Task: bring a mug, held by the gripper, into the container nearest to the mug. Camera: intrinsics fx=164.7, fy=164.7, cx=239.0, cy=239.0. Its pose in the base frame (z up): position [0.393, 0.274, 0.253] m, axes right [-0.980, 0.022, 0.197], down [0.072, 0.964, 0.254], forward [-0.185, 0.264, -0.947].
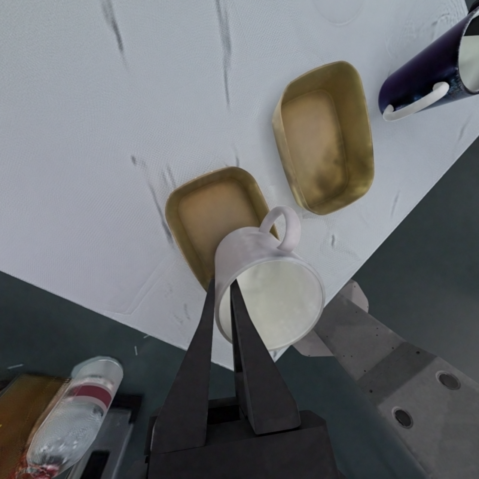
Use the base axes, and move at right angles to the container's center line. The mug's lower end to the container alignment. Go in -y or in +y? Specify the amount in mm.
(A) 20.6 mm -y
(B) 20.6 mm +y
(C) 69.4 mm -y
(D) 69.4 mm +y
A
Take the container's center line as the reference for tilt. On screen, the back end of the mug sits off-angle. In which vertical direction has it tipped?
Down
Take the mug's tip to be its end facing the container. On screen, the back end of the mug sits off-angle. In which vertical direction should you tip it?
Up
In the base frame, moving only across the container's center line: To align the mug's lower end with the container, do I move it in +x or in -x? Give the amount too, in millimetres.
+x, 19.3 mm
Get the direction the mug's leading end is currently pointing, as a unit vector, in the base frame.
[-0.05, -0.04, -1.00]
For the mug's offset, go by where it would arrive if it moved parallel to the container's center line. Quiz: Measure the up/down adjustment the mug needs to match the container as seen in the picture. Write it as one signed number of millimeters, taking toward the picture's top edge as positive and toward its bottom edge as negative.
+20.2 mm
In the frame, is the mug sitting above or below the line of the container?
Below
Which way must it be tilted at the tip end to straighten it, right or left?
left
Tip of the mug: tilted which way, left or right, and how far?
3° to the right
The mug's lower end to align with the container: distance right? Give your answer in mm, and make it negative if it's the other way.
-19.7
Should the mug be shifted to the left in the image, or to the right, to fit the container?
It should be shifted to the left.
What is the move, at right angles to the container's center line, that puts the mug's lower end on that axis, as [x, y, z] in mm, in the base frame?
[19.3, -20.6, 0.0]
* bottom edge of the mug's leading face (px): [248, 289]
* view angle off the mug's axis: 27°
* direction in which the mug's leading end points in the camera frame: [-0.15, -0.30, 0.94]
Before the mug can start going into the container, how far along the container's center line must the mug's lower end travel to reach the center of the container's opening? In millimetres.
Unclear from this far: about 0 to 18 mm. A closer look would settle it.
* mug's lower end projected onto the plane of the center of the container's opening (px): [247, 257]
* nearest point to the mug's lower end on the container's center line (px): [233, 245]
